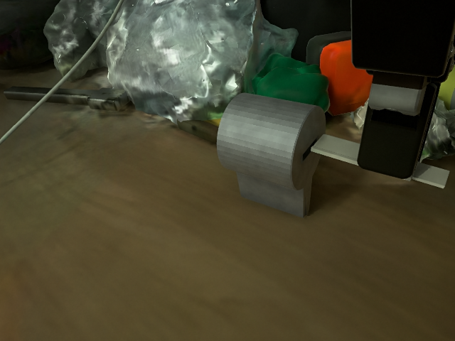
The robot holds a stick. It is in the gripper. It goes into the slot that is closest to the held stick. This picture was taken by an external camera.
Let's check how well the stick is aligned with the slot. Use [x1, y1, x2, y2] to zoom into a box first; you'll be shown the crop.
[280, 50, 450, 220]
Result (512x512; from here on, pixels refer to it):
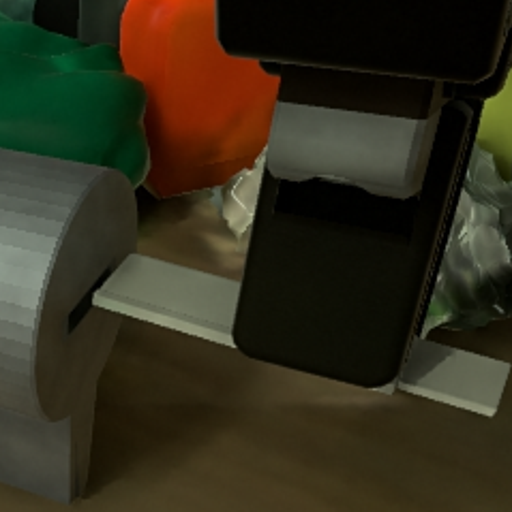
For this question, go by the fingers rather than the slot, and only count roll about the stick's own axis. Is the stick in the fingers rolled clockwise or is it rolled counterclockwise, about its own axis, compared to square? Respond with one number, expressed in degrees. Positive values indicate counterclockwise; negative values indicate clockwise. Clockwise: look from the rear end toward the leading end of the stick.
+13
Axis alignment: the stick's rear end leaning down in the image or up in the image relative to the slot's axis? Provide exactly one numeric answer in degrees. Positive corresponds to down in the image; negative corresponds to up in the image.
+3
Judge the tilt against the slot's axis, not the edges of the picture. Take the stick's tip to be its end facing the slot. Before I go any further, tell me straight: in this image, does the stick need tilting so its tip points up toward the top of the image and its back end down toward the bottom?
No
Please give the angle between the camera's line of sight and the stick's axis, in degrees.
74 deg
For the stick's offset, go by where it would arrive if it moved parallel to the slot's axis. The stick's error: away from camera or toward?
Toward the camera.
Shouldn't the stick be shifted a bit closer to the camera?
No
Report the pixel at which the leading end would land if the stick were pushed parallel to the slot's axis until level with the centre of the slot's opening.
[92, 273]
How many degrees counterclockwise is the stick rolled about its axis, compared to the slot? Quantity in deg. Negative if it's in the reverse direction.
-2
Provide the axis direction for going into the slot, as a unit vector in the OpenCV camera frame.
[-0.83, -0.26, 0.49]
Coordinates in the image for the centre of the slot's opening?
[89, 298]
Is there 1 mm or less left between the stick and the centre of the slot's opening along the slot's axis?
no
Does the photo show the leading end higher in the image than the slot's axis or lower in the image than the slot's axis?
higher
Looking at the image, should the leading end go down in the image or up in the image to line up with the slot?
down
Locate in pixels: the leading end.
[112, 277]
